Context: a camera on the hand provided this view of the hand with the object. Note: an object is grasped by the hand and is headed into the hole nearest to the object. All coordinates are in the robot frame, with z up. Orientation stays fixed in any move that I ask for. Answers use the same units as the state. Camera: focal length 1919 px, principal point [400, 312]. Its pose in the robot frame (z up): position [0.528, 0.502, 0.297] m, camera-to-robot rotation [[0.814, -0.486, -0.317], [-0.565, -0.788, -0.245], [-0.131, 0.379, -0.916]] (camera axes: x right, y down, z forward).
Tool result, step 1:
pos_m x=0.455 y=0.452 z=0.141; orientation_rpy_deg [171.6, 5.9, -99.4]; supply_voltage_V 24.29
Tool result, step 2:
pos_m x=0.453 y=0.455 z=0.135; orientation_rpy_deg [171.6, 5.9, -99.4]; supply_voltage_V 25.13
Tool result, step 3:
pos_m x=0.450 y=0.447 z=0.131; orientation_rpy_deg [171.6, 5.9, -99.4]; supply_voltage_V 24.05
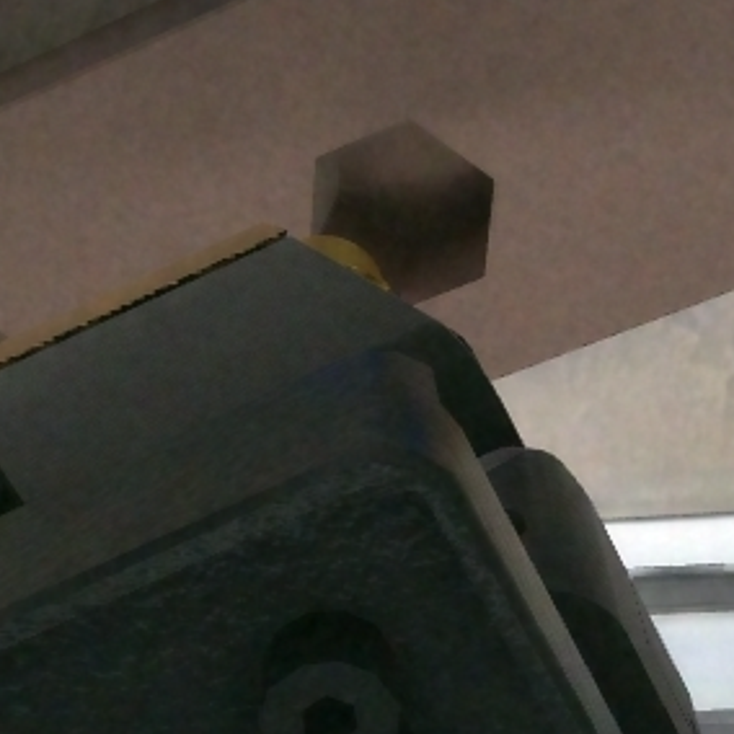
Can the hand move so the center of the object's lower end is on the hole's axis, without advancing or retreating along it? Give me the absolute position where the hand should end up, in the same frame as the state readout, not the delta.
x=0.452 y=0.441 z=0.131
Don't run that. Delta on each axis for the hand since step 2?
x=-0.003 y=-0.008 z=-0.004
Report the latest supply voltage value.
24.05 V
